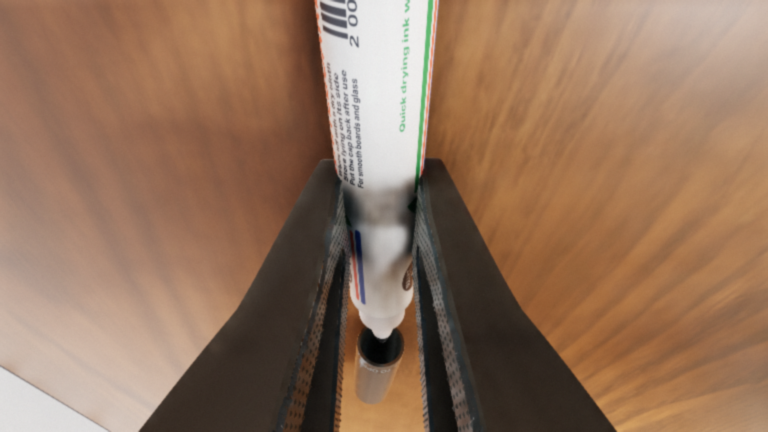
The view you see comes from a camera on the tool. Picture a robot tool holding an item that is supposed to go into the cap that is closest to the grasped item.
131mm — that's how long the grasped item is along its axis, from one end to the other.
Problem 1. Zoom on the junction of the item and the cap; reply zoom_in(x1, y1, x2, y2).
zoom_in(330, 290, 450, 410)
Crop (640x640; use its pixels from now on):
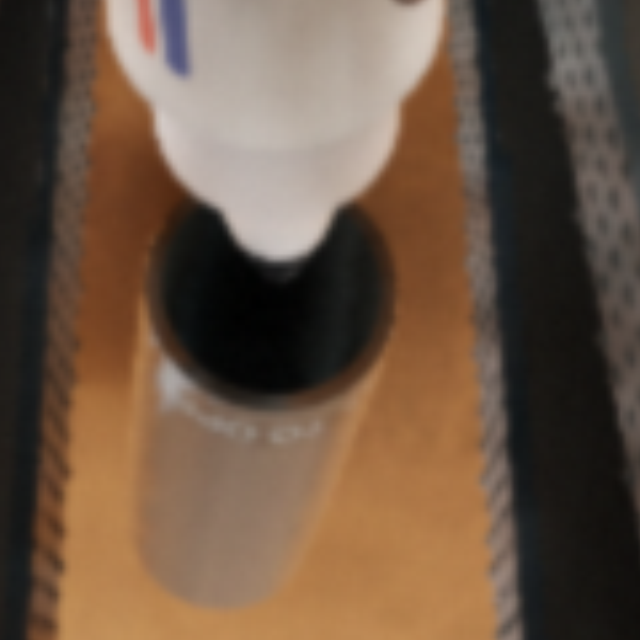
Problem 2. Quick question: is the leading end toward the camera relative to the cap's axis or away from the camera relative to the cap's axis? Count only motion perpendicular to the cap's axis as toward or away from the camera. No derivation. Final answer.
Toward
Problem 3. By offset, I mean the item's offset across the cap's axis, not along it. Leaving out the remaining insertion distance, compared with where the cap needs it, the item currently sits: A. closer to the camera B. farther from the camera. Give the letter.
A
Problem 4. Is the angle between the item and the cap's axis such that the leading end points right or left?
Right
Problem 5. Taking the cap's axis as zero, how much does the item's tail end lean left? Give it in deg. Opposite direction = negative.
+6
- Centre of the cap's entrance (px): [271, 284]
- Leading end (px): [279, 265]
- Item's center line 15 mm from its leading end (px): [277, 133]
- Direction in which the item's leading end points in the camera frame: [0.00, 0.69, 0.72]
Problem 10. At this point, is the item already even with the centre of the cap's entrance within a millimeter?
No
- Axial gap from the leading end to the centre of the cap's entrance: 5.9 mm
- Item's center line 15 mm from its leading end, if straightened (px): [308, 137]
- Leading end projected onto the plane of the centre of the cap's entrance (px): [269, 309]
